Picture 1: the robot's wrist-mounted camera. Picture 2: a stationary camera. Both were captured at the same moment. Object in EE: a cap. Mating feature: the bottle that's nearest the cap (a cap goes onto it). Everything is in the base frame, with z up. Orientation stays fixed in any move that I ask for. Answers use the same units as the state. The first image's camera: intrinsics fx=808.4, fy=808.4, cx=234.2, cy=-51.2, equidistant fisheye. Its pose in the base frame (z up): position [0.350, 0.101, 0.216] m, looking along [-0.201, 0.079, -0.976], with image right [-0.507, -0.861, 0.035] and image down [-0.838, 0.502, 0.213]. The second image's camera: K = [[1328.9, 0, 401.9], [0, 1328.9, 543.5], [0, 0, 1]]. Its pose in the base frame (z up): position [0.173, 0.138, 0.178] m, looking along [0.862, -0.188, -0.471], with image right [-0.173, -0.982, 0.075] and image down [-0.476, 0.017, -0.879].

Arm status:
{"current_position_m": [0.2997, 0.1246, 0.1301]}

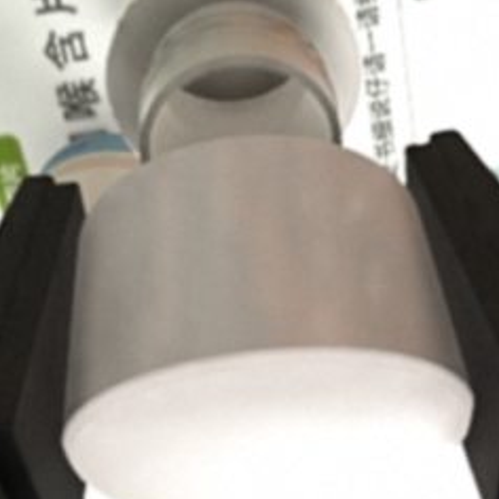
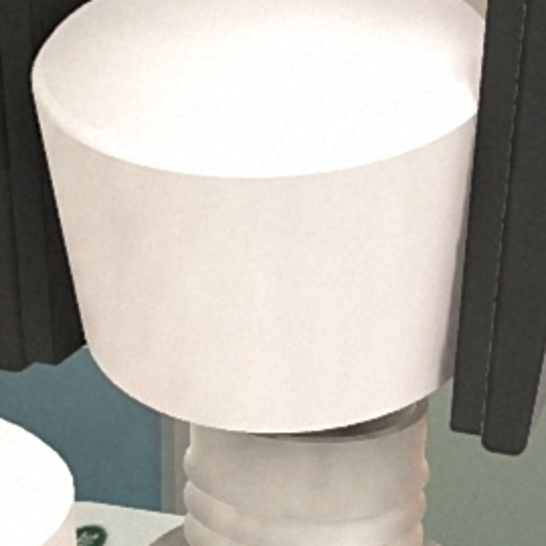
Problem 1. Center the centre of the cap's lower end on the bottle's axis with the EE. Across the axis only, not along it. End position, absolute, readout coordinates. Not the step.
[0.3070, 0.1211, 0.1301]
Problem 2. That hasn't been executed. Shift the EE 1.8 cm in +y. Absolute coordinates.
[0.2997, 0.1426, 0.1301]
